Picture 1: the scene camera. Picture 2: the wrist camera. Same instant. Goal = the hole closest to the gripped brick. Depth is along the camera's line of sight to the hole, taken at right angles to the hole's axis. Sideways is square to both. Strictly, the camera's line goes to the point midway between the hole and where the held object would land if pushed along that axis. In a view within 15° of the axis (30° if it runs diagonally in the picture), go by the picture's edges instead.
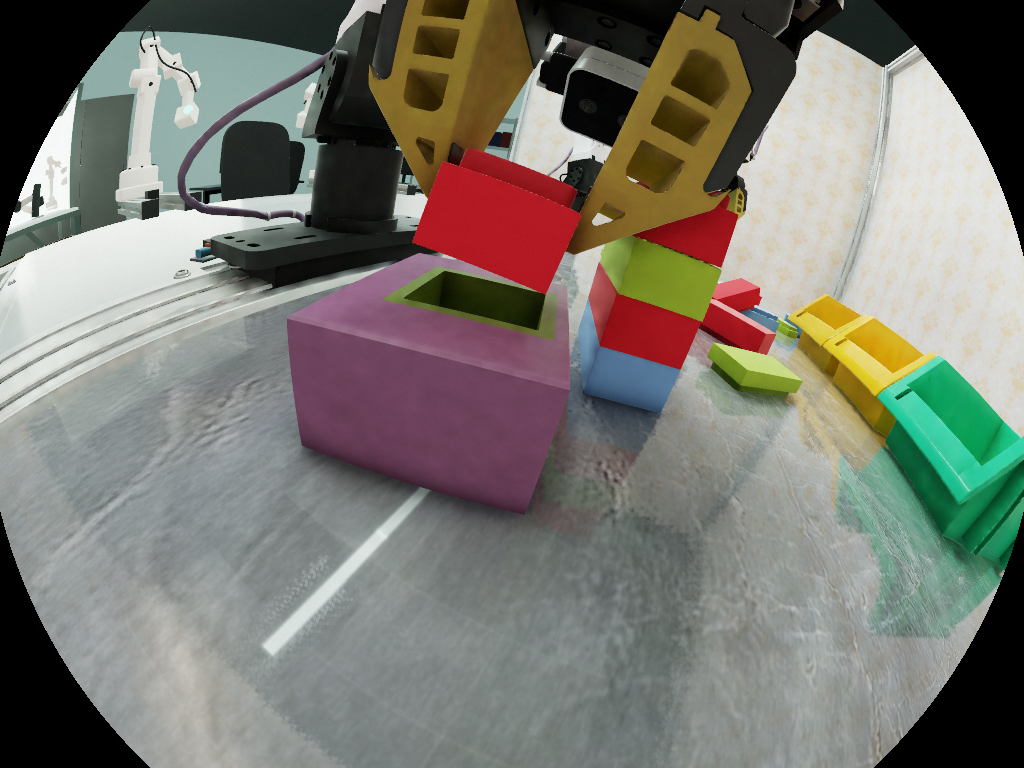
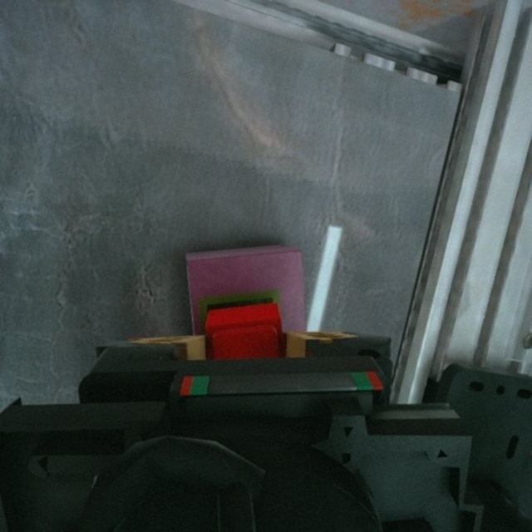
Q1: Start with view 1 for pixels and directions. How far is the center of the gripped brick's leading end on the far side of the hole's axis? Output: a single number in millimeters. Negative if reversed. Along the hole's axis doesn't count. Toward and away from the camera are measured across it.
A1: -0.1
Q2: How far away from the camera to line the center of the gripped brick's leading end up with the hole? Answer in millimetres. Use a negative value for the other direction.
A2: 0.1
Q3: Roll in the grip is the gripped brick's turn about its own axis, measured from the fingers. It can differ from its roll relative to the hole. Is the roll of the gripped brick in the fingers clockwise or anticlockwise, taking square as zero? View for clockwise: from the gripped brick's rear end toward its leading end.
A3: Anticlockwise
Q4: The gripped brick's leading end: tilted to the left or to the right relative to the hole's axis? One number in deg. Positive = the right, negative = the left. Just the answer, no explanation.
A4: -10
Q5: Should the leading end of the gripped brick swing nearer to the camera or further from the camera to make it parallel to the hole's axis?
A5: Further
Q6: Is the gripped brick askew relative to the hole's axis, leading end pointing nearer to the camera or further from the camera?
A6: Nearer
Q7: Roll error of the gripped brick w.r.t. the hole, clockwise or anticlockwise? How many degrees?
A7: Anticlockwise, 3°
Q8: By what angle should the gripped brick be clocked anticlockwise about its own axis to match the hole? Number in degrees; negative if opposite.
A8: -3
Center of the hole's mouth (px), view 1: (483, 294)
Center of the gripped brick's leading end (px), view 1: (487, 260)
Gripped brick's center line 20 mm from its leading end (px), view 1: (517, 188)
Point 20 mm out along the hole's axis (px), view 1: (498, 220)
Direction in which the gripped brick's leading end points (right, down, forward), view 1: [-0.38, 0.83, 0.40]
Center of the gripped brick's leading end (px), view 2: (247, 338)
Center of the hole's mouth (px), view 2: (242, 333)
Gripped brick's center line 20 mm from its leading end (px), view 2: (247, 357)
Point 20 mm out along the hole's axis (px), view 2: (249, 346)
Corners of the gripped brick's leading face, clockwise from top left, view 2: (209, 310), (277, 302), (283, 364), (218, 372)
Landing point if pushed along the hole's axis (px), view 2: (244, 332)
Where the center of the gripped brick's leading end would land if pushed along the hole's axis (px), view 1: (480, 294)
